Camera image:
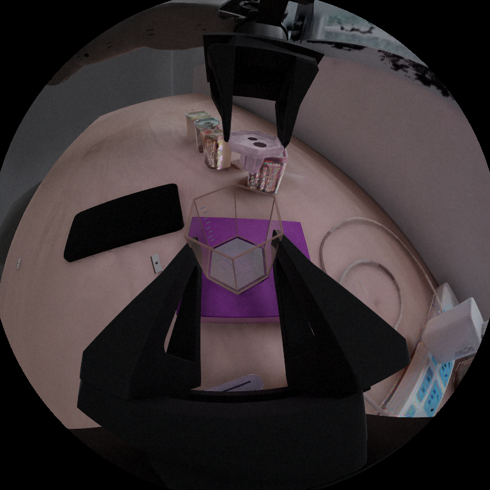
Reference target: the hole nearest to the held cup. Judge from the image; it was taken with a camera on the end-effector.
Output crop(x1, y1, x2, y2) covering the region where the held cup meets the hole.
crop(160, 190, 310, 340)
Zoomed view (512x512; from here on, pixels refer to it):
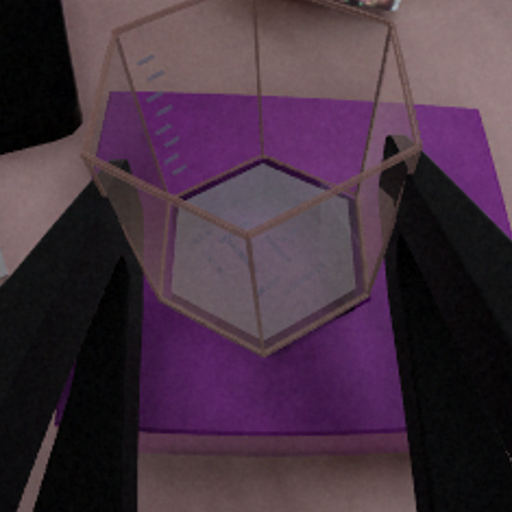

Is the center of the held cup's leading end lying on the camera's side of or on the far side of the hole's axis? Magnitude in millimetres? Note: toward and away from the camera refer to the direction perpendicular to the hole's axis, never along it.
Camera's side, 3.9 mm

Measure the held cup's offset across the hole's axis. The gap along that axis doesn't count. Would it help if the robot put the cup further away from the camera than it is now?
Yes

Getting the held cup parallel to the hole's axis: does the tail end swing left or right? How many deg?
Right, 6°

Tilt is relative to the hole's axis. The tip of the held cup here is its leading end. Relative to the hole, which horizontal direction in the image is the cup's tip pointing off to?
Right

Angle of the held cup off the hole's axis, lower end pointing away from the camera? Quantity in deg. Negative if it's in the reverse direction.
0
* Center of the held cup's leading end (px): (263, 247)
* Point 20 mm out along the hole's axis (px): (276, 190)
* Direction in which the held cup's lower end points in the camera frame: [0.00, 0.58, 0.81]
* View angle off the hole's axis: 30°
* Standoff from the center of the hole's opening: 6.4 mm
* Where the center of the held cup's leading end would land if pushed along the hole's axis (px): (261, 263)
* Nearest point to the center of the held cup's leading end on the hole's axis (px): (271, 230)
